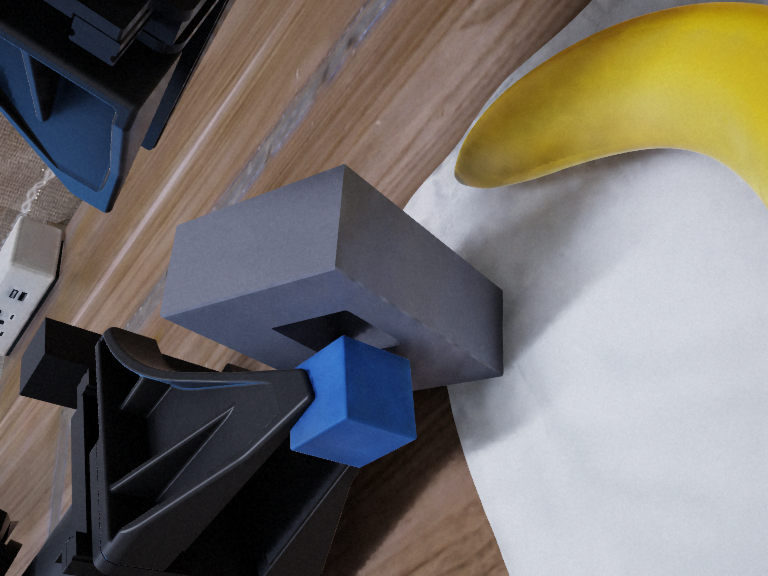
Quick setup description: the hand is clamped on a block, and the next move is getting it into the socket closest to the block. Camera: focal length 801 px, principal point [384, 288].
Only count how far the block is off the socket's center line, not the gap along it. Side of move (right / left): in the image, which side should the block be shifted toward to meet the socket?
Left

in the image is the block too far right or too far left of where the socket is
too far right

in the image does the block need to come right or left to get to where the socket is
left

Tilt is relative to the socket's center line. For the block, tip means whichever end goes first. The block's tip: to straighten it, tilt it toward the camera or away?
Toward, by 9°.

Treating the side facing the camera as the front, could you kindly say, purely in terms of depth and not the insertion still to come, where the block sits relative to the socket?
Behind it

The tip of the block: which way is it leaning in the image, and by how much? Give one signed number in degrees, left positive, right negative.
6°

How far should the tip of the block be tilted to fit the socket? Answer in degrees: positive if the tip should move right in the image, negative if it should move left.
+6°

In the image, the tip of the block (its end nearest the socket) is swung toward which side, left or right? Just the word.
left

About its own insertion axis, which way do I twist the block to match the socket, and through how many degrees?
Clockwise, through 14 degrees.
